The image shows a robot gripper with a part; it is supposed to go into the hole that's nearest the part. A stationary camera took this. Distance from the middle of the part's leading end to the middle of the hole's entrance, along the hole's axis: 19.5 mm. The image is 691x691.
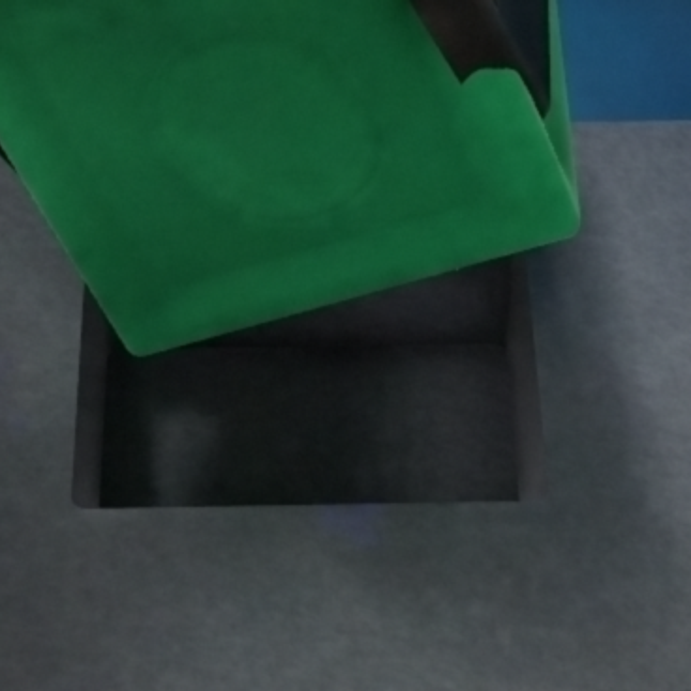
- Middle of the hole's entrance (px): [307, 331]
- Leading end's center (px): [351, 147]
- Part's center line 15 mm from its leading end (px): [305, 55]
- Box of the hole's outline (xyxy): [69, 175, 549, 509]
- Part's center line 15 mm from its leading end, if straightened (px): [351, 51]
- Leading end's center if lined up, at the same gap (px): [306, 217]
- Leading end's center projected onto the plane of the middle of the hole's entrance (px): [350, 262]
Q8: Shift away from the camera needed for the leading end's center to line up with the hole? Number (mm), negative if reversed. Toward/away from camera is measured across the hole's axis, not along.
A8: -11.9
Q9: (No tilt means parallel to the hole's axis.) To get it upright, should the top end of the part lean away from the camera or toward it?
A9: toward
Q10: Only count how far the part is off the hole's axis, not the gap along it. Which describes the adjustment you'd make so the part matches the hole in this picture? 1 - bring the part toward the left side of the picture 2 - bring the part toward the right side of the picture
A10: 1
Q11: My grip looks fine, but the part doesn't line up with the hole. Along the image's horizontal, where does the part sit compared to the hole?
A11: To the right of it.
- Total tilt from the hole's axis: 21.0°
